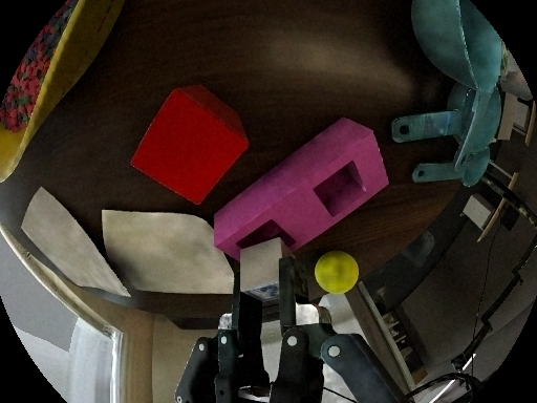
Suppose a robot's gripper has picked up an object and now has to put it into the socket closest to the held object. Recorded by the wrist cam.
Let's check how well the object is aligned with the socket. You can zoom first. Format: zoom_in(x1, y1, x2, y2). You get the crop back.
zoom_in(190, 190, 330, 330)
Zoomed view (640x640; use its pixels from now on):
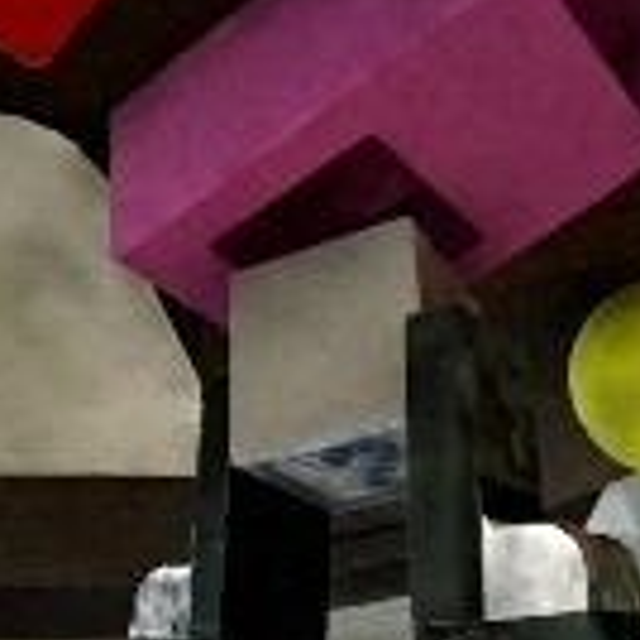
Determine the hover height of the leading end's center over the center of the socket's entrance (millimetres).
3.1 mm
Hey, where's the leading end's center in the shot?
(360, 289)
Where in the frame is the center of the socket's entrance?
(352, 244)
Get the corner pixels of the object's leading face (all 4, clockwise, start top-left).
(227, 271), (407, 209), (479, 303), (322, 352)
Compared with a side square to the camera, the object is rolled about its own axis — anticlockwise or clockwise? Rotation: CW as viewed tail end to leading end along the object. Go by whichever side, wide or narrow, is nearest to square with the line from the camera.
anticlockwise
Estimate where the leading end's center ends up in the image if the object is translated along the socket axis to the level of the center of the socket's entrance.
(356, 273)
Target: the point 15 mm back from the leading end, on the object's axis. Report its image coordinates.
(370, 383)
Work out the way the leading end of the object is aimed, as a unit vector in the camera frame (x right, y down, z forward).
[-0.09, -0.69, 0.72]
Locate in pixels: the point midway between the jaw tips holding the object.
(365, 361)
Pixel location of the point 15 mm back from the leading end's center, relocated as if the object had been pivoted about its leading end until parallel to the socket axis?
(383, 374)
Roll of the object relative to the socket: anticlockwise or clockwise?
clockwise
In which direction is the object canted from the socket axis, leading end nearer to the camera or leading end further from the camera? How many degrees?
nearer, 7°
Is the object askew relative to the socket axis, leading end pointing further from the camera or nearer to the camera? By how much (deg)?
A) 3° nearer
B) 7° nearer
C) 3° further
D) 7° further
B
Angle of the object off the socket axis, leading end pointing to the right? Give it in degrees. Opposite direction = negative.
7
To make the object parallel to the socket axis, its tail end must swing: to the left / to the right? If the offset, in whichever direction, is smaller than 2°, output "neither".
right
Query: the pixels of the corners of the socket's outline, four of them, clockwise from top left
(204, 246), (371, 130), (488, 238), (337, 333)
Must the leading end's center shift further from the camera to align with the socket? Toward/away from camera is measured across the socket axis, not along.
no
